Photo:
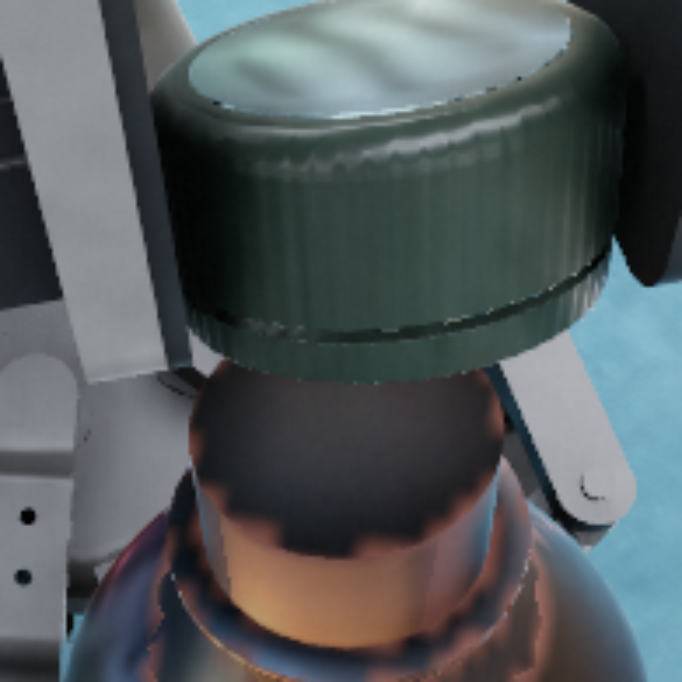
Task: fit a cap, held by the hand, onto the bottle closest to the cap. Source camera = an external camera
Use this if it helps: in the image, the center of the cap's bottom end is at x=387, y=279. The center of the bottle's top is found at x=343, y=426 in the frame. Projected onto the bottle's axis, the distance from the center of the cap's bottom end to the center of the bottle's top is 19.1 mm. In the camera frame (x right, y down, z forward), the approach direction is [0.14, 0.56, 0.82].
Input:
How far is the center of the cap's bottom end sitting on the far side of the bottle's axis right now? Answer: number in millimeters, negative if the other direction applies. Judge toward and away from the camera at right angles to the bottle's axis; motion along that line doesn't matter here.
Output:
-2.3
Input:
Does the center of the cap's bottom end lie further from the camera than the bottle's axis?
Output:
no
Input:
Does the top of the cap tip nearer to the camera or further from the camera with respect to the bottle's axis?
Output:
further
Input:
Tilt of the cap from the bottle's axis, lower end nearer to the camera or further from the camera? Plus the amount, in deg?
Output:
20 deg nearer
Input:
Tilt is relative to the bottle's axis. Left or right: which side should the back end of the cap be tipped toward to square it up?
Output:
Right
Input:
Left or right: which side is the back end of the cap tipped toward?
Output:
Left
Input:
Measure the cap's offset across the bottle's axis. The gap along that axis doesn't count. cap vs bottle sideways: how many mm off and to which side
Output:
3.2 mm, right
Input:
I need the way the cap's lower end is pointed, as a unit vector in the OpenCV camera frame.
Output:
[0.16, 0.80, 0.57]
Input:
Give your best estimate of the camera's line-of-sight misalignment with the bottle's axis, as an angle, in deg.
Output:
38
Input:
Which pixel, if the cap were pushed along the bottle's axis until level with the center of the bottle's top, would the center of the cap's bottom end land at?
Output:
x=383, y=449
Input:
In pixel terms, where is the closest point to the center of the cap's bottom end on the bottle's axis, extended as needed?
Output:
x=340, y=256
